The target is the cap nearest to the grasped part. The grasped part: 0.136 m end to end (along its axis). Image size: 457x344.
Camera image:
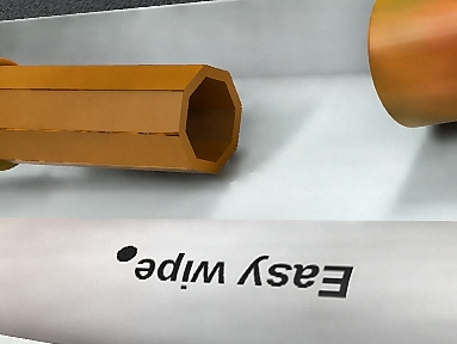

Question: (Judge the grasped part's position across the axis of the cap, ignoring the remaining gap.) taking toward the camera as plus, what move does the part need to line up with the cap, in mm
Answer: -1.9 mm

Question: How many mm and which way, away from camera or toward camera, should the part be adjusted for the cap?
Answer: 1.9 mm away from the camera.

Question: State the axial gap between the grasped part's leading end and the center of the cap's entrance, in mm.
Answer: 27.1

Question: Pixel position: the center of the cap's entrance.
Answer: (404, 55)

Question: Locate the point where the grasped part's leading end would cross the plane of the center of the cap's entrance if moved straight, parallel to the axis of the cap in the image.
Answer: (399, 87)

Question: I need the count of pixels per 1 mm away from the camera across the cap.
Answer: 4.5

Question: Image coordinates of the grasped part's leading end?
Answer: (211, 120)

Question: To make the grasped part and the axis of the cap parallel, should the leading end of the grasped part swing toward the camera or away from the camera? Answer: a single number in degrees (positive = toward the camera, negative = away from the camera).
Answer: 0

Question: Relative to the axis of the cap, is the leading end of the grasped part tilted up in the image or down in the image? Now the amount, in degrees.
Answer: 9° down

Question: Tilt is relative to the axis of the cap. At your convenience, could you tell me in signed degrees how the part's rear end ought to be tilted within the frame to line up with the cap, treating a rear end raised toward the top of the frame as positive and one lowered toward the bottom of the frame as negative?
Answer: -9°

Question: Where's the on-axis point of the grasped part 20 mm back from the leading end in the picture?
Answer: (91, 117)

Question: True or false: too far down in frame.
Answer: True

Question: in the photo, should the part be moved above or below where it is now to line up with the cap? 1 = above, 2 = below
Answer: 1

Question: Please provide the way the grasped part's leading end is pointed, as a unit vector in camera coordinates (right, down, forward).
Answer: [0.75, 0.17, -0.64]
